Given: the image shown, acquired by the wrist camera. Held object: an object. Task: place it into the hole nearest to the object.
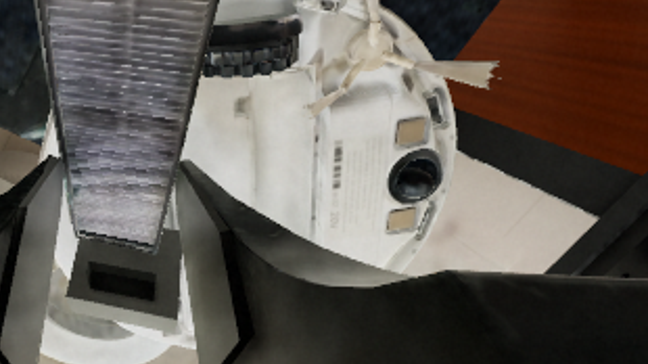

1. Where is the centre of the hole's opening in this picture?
(119, 280)
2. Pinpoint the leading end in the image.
(113, 233)
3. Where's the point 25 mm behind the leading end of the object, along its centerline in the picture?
(113, 210)
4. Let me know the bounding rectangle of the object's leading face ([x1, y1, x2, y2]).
[71, 212, 158, 254]
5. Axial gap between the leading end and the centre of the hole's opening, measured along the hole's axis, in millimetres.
Can't tell exactly from this far: roughly 76 to 108 mm. A closer look would settle it.
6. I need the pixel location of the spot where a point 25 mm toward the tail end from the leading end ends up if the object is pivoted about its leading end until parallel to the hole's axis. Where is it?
(110, 210)
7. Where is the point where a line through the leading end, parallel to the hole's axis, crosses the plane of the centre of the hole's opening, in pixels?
(120, 296)
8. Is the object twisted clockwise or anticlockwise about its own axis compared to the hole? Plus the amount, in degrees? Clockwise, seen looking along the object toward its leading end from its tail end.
1° clockwise
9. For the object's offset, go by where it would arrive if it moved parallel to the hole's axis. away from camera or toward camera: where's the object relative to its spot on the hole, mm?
toward camera, 10.0 mm
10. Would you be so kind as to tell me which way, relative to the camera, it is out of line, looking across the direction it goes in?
Toward the camera
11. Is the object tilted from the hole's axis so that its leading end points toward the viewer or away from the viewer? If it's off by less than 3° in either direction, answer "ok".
ok
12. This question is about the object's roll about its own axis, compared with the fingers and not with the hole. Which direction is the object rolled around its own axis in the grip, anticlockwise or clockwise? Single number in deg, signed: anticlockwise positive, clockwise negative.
-10
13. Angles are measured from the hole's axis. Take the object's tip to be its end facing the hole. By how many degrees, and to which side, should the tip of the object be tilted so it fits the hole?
3° to the right
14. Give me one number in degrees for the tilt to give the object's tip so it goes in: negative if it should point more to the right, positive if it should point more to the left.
-3°
